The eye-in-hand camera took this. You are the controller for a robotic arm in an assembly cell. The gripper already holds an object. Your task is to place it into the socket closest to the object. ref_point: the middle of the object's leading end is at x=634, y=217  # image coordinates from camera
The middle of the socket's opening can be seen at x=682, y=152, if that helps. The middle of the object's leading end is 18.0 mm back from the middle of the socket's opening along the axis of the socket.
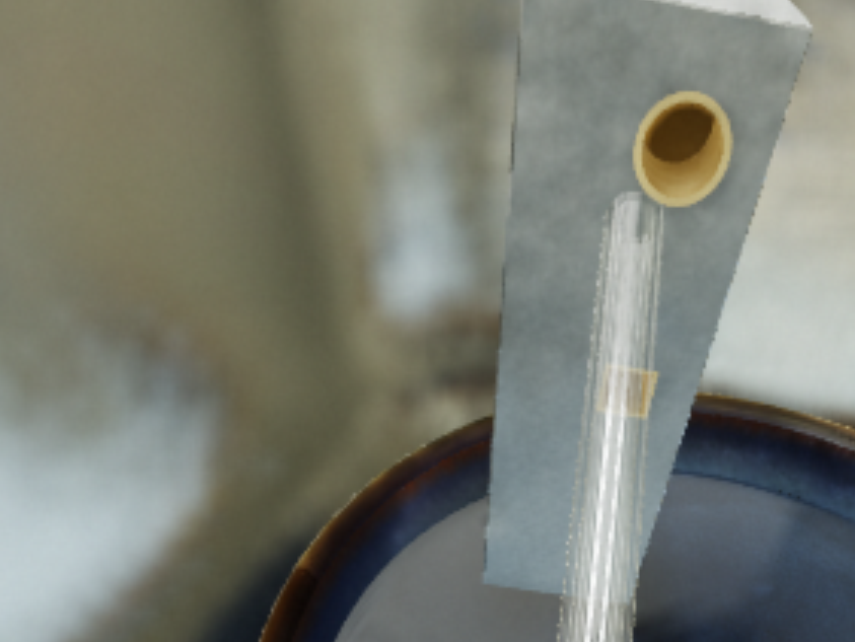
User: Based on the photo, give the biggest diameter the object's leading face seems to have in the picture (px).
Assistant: 59 px

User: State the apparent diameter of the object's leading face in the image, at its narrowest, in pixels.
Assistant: 53 px

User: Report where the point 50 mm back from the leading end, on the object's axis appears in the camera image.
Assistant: x=602, y=559

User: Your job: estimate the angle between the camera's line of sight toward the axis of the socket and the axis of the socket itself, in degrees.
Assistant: 15 degrees

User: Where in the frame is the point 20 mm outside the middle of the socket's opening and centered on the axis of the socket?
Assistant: x=689, y=200

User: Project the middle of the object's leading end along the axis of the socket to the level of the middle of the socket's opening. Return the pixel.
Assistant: x=634, y=173

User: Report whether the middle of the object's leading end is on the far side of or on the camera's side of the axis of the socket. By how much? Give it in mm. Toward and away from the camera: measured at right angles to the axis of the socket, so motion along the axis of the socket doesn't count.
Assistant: Far side, 1 mm

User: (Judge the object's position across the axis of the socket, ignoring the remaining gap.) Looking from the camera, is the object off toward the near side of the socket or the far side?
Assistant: Far side

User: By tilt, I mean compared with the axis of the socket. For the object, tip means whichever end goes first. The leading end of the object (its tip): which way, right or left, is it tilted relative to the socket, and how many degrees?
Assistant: Right, 7°

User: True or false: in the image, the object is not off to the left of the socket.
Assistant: False

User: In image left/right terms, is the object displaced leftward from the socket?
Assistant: Yes

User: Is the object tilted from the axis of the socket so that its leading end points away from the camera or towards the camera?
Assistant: Towards

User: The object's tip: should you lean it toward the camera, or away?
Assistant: away

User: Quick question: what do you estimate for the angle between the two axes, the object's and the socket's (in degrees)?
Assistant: 22 degrees
